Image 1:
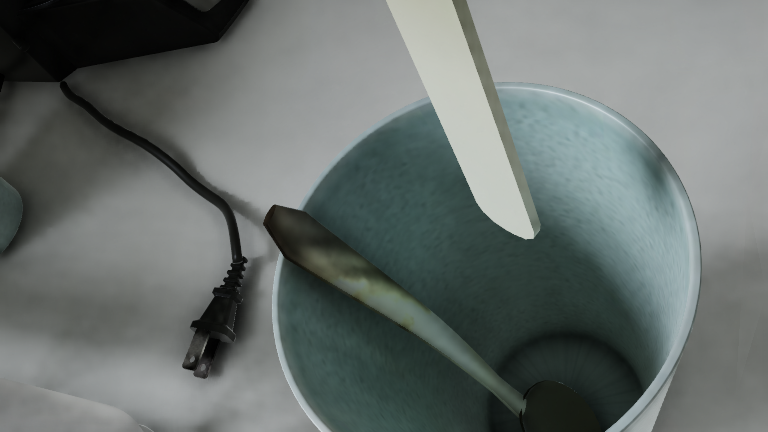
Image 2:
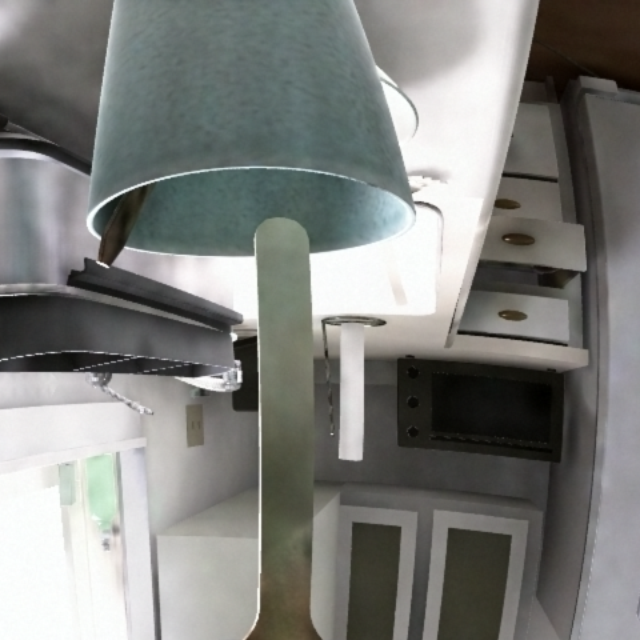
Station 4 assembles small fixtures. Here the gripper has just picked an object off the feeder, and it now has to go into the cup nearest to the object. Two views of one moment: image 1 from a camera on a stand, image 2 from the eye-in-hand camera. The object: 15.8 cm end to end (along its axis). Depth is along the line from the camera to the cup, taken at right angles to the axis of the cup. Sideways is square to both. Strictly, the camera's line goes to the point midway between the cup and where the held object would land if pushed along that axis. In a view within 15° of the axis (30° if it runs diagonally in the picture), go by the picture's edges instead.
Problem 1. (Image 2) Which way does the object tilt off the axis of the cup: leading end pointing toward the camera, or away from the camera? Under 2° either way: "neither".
Away
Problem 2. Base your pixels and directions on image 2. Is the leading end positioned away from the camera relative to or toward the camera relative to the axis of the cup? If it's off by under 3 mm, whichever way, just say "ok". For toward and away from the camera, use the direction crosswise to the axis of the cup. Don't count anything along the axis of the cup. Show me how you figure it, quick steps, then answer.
Image 2: leading end at [280, 218], cup at [251, 222]
Image 1: leading end at [513, 228], cup at [463, 259]
Let g be the gap along the axis, d the offset away from image 2's camera, and s the offset to the right in image 2
s ≈ 7.7 mm
In image 2 it looks -0.8 mm out along the axis: 0.96 g + 0.29 d - 0.01 s = -0.8
In image 1 it looks 11.8 mm across the axis (right is positive): -0.84 d + 0.55 s = 11.8
Solving: g = 2.0 mm, d = -9.0 mm
So: Toward
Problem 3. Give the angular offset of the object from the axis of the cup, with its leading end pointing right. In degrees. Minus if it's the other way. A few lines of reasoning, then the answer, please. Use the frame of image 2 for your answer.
Leading end at [280, 218]
50 mm back along its center line: [286, 397]
If it were straight, that would be at [288, 398]
The difference has a component of 1.9 px left
At about 3.85 px/mm, that's 1.9 / 3.85 = 0.5 mm
Its rear end leans asin(0.5 / 50) = 1° that way, so its leading end points right
So: 1
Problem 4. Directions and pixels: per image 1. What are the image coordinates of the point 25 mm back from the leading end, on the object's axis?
[485, 155]
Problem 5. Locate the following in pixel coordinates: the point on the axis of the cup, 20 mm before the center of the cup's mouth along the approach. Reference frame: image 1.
[433, 215]
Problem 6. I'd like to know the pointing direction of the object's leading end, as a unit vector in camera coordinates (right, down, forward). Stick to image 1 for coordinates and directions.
[0.34, 0.52, 0.79]
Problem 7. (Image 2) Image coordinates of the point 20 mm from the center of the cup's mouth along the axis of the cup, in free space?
[255, 288]
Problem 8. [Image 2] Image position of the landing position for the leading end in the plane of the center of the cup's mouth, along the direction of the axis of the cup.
[280, 212]
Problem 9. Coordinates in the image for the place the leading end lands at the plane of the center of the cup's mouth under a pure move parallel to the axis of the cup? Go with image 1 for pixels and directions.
[515, 232]
